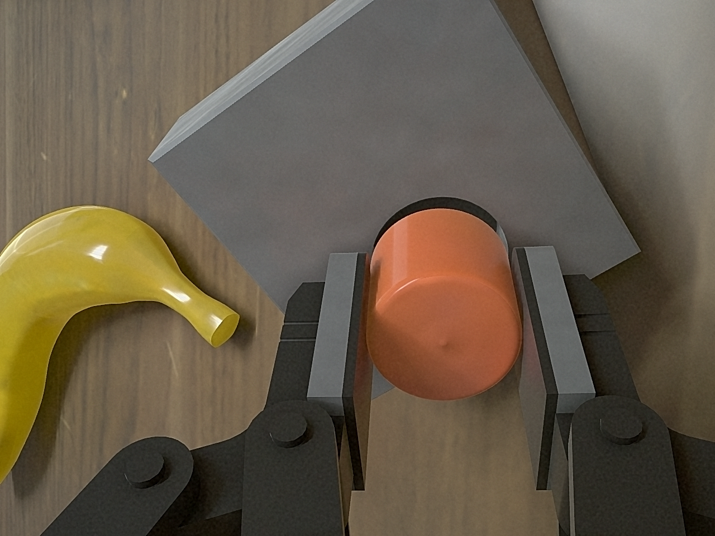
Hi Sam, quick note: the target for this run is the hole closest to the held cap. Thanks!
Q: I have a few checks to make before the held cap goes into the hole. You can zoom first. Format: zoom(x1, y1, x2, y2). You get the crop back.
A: zoom(290, 140, 570, 420)
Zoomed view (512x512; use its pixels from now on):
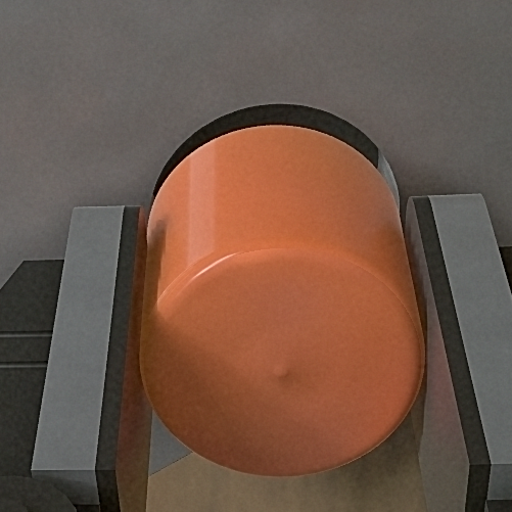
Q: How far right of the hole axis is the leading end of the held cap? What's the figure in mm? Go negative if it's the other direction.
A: -0.5
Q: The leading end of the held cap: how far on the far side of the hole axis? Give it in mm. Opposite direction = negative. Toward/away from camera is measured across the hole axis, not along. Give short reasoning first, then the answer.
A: Leading end at [273, 239], hole at [274, 219]
Gap along the axis ≈ 7.9 mm
Pushed straight in, it lands at [266, 206]
Its miss has a component of 14.3 px closer to the camera
Scale that way ≈ 7.81 px/mm
Offset = 14.3 / 7.81 = 1.8 mm
Final answer: -1.8
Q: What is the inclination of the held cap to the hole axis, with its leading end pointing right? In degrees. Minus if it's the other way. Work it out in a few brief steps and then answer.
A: Leading end at [273, 239]
20 mm back along its center line: [279, 341]
If it were straight, that would be at [291, 340]
The difference has a component of 12.3 px left
At about 10.61 px/mm, that's 12.3 / 10.61 = 1.2 mm
Its rear end leans asin(1.2 / 20) = 3° that way, so its leading end points right
Final answer: 3
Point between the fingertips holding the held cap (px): [277, 314]
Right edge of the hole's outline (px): [398, 196]
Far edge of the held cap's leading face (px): [293, 343]
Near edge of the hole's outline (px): [252, 106]
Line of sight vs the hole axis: 28°
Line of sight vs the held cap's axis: 29°
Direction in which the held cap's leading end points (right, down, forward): [0.07, -0.48, 0.88]
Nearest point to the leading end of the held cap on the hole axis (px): [280, 253]
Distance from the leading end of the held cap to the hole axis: 1.9 mm
